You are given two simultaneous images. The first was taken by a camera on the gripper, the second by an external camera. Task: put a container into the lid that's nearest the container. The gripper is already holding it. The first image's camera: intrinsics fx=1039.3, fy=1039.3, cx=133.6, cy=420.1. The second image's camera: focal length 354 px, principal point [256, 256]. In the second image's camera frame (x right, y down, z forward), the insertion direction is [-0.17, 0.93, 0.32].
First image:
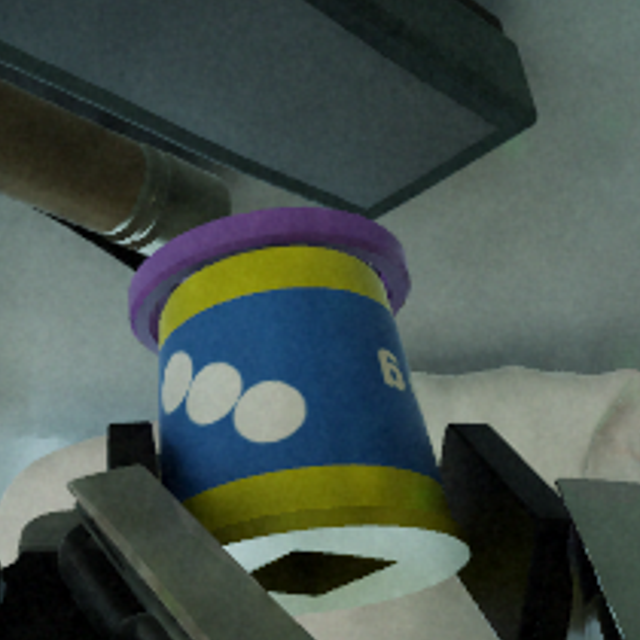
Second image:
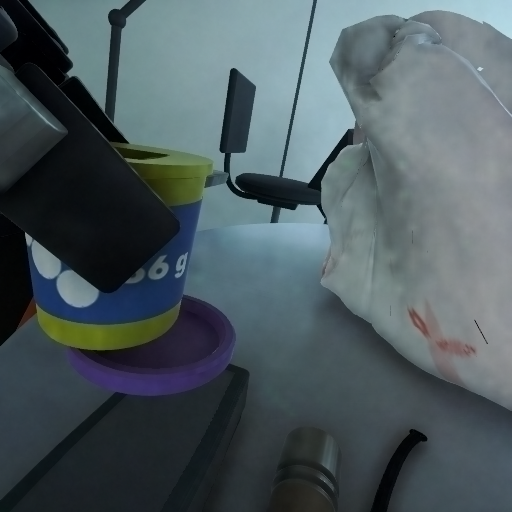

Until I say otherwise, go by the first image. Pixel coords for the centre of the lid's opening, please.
[268, 313]
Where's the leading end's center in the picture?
[270, 307]
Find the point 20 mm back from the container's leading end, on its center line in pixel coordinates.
[285, 413]
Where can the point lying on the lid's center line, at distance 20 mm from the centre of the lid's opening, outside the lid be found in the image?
[280, 413]
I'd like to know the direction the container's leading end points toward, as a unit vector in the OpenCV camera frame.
[-0.06, -0.91, 0.42]
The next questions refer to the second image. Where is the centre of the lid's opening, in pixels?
[156, 324]
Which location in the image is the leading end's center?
[113, 313]
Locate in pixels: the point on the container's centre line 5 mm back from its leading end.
[113, 298]
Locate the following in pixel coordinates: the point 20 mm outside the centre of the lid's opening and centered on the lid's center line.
[161, 267]
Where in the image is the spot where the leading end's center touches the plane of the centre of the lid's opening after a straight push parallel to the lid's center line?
[112, 330]
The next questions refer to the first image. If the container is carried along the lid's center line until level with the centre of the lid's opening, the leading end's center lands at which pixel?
[266, 278]
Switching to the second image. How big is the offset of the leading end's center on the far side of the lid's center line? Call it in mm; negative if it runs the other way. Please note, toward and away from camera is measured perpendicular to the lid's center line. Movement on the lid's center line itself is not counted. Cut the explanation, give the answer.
-3.2
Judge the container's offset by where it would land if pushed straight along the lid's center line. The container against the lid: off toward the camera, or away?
toward the camera
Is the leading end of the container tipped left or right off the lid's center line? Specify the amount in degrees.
2° right
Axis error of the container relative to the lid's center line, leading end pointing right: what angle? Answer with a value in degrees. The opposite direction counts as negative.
+2
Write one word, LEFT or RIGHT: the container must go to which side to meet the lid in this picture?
RIGHT
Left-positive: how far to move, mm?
-12.8 mm
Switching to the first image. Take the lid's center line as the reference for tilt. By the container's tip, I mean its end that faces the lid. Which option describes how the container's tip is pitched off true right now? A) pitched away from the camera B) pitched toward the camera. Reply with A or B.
A
